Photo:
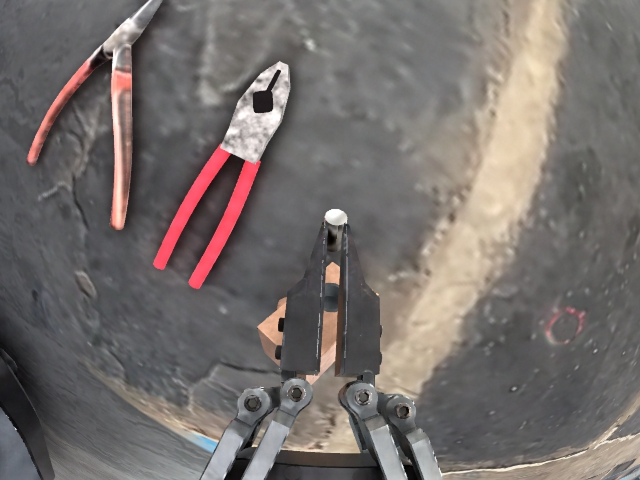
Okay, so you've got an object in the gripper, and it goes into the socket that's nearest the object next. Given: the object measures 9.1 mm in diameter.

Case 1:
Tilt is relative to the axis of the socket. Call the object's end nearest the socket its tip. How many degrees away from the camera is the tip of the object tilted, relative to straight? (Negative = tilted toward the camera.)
4°
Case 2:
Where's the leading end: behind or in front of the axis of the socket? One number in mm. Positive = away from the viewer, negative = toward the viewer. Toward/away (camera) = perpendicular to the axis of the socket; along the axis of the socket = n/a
7
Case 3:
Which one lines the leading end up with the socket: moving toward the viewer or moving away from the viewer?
Toward
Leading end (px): (332, 244)
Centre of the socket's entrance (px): (331, 297)
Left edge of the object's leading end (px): (322, 242)
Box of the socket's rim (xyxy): [317, 285, 345, 309]
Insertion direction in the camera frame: [-0.04, 0.68, 0.73]
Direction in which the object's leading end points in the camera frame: [-0.05, 0.63, 0.78]
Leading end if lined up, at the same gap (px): (336, 256)
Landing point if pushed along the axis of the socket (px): (327, 285)
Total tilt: 4°
